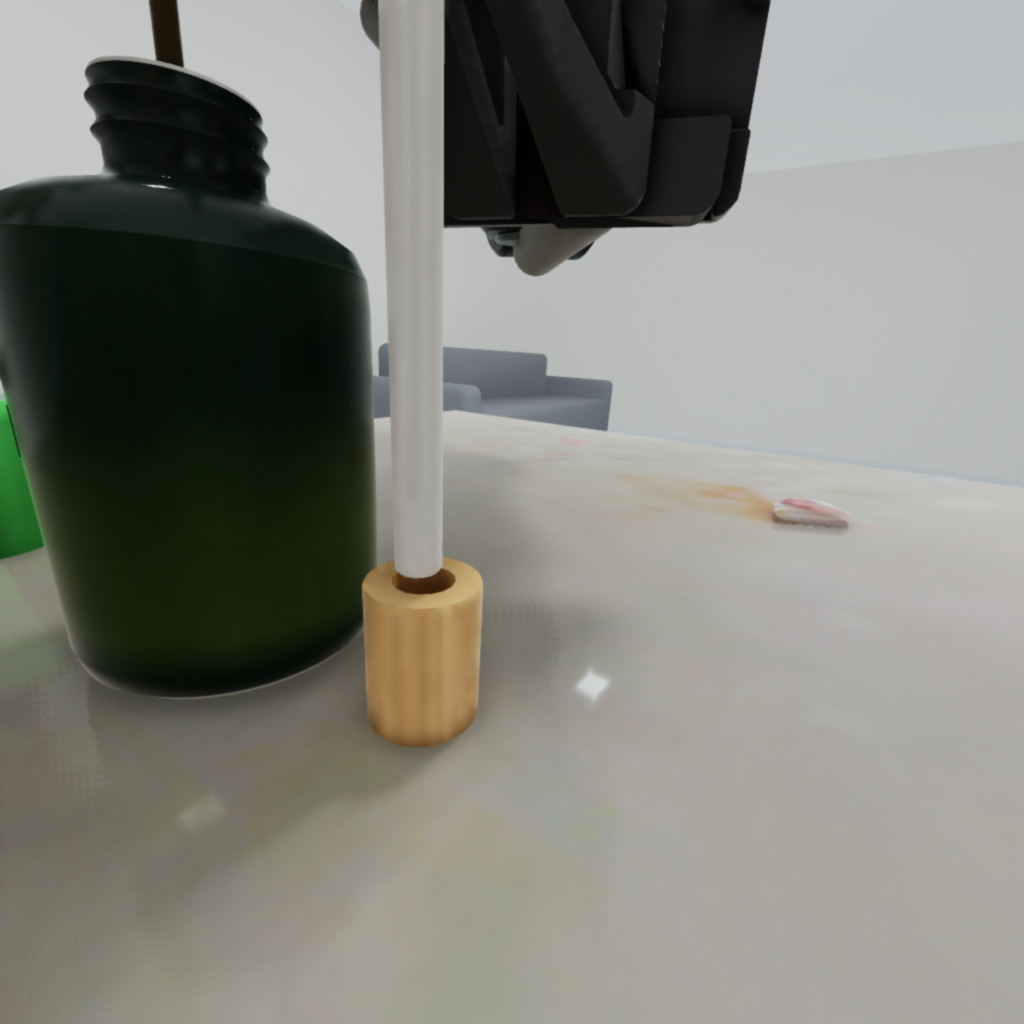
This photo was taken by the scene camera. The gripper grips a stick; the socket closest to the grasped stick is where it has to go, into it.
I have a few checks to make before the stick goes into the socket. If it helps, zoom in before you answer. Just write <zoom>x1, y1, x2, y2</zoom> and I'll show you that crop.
<zoom>300, 390, 590, 680</zoom>
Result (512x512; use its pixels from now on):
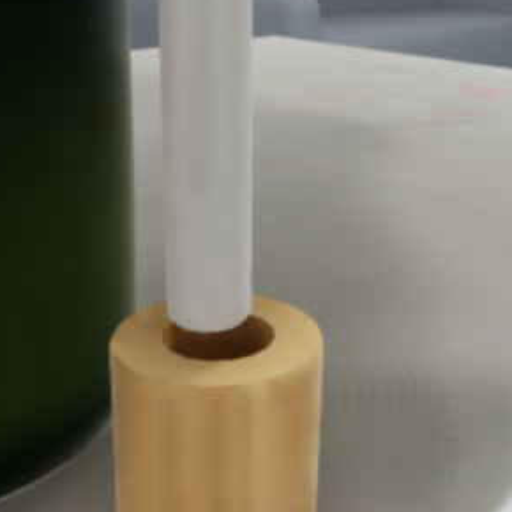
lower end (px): [209, 316]
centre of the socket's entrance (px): [218, 334]
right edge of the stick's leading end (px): [251, 315]
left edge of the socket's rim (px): [160, 336]
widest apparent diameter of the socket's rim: 113 px
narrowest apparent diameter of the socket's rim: 50 px
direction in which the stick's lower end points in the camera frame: [-0.05, 0.95, 0.31]
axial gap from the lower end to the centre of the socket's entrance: 2.7 mm
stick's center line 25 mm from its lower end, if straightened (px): [209, 56]
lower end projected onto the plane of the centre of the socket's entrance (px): [209, 342]

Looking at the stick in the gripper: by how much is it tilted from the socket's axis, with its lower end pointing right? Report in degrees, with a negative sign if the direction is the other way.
1

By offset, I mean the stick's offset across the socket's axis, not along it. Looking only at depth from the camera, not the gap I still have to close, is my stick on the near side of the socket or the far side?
It's on the near side.

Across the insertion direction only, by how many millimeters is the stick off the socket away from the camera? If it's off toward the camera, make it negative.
-1.6 mm
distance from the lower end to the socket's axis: 1.8 mm
